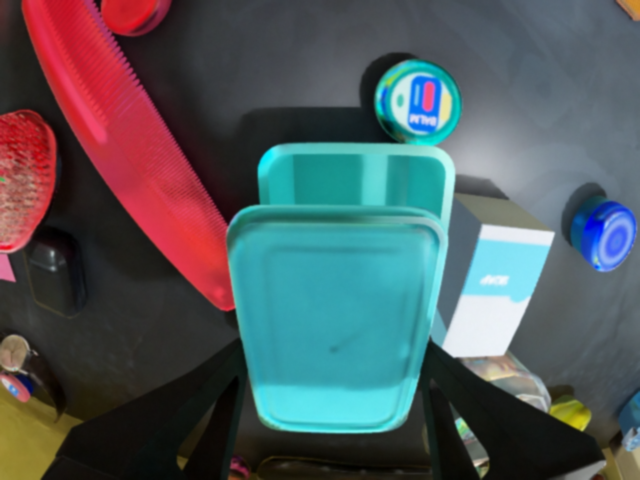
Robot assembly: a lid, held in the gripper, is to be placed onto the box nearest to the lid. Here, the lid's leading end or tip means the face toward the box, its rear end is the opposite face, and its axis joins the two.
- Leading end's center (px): [334, 343]
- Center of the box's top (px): [354, 285]
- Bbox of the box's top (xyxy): [254, 143, 459, 377]
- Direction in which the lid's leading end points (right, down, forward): [0.03, -0.41, 0.91]
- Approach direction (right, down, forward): [0.03, -0.43, 0.90]
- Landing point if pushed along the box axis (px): [334, 319]
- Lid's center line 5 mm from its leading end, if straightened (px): [334, 352]
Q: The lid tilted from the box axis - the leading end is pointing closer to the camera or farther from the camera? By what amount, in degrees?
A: 1 degree farther
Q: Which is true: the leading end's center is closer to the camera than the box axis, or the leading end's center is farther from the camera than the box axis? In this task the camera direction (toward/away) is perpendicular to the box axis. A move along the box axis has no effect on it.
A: Farther
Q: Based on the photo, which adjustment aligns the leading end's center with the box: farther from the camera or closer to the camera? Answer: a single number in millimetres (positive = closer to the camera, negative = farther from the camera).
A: 16
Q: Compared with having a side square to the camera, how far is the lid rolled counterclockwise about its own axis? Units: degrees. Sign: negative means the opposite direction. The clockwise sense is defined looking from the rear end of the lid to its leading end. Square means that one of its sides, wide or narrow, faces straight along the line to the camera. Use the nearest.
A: -1
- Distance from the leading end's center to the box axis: 18 mm
